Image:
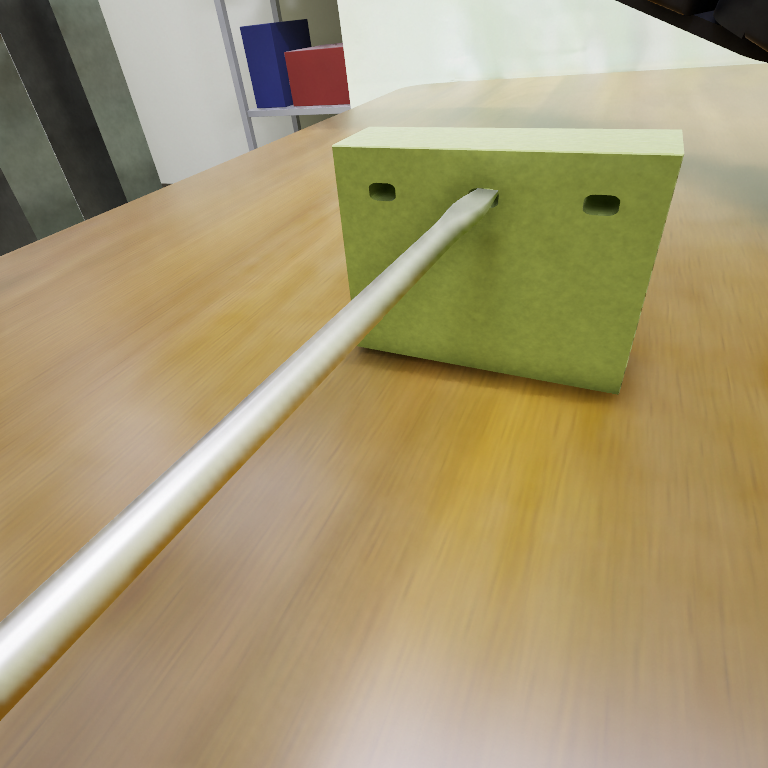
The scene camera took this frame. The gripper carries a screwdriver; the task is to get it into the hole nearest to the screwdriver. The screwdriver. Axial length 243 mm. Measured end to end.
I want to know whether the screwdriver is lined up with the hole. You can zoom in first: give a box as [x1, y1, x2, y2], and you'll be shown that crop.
[420, 120, 530, 230]
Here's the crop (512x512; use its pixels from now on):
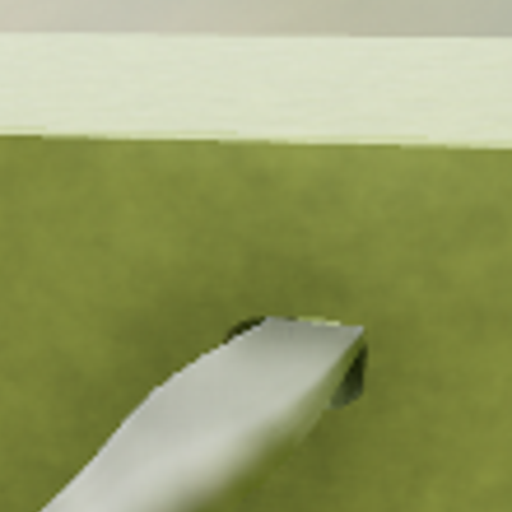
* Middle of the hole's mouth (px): (293, 364)
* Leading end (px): (317, 330)
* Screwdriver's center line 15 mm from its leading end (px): (201, 442)
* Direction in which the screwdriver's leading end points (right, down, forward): [0.46, -0.57, 0.68]
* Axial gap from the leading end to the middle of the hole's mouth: 5 mm
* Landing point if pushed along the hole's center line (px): (341, 300)
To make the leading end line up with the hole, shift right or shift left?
Left
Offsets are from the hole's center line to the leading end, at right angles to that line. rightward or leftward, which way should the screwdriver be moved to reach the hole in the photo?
leftward
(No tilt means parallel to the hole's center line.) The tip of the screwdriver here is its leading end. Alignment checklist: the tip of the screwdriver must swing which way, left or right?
left
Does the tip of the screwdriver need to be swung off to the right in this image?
No.
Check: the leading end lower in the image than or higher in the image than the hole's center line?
Higher
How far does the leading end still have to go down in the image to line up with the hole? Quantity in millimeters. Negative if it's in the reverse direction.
3
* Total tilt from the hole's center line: 4°
